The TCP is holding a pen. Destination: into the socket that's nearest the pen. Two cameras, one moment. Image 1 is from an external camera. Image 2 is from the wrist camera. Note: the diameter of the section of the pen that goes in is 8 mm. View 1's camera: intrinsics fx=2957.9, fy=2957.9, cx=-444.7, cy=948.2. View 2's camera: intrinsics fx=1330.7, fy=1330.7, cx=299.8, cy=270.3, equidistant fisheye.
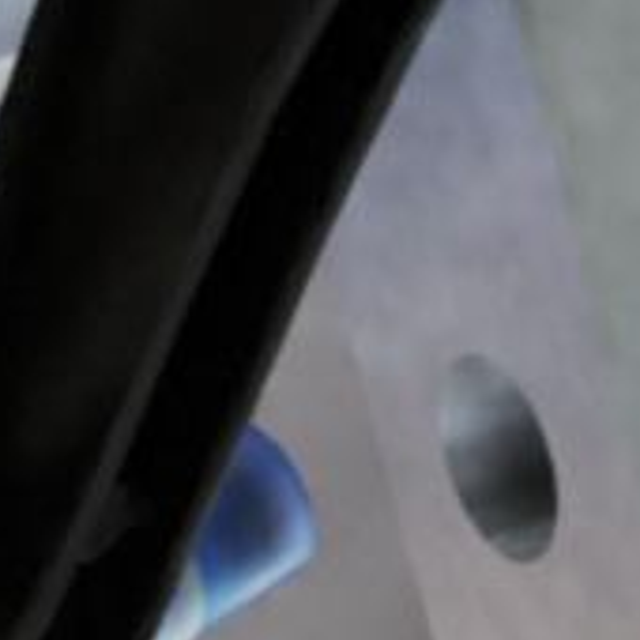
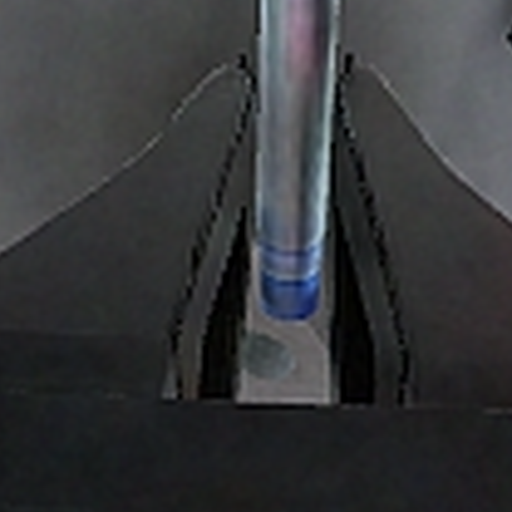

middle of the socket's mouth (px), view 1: (496, 459)
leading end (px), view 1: (254, 493)
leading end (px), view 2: (289, 305)
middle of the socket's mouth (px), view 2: (262, 355)
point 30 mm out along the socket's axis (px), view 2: (342, 179)
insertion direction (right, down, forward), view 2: [-0.34, 0.75, 0.56]
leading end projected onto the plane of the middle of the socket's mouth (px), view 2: (260, 368)
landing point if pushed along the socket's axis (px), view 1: (499, 407)

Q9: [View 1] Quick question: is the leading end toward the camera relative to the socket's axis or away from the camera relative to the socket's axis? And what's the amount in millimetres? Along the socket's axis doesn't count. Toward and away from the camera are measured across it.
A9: toward, 1.7 mm

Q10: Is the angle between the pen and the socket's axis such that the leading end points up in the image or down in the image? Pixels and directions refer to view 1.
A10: up

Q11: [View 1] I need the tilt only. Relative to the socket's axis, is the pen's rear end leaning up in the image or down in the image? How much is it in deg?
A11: down, 10°

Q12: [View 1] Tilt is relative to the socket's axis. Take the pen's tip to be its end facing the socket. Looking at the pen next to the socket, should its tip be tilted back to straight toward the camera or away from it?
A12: Its tip should be tilted back toward the camera.

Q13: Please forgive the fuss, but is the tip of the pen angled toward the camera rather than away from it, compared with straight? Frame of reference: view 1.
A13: No

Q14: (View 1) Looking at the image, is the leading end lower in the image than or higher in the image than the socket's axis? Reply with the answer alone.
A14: higher
